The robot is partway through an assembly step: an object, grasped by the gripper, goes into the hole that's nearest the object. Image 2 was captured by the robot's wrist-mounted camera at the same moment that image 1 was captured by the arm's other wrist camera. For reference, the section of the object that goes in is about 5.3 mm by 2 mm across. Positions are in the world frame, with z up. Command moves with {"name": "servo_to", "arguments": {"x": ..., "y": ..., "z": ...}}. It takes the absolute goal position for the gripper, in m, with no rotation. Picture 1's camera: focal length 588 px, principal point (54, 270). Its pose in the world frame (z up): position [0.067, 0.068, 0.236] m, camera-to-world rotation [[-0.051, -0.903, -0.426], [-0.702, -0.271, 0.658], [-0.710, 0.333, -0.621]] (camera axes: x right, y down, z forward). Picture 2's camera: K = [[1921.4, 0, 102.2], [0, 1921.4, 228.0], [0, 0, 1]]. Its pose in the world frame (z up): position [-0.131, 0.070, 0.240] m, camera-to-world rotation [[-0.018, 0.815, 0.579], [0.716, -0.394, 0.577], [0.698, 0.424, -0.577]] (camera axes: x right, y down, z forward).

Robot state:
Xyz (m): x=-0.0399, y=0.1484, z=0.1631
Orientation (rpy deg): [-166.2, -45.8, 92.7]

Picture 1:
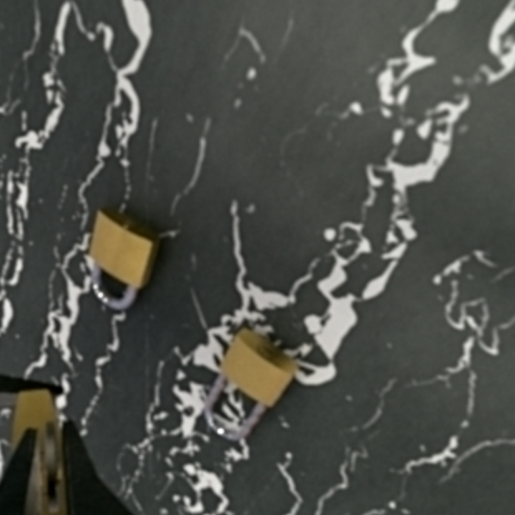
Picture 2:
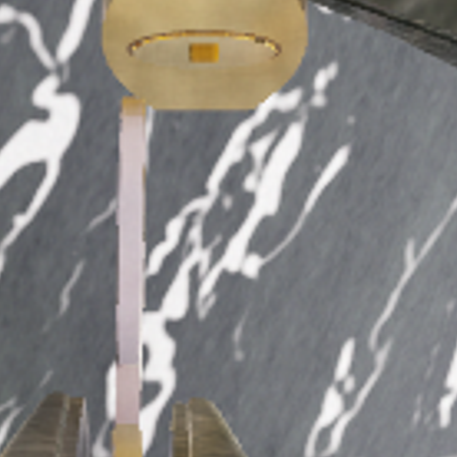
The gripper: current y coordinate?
0.1484 m
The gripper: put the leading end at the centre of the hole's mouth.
{"name": "servo_to", "arguments": {"x": -0.0428, "y": 0.1539, "z": 0.1652}}
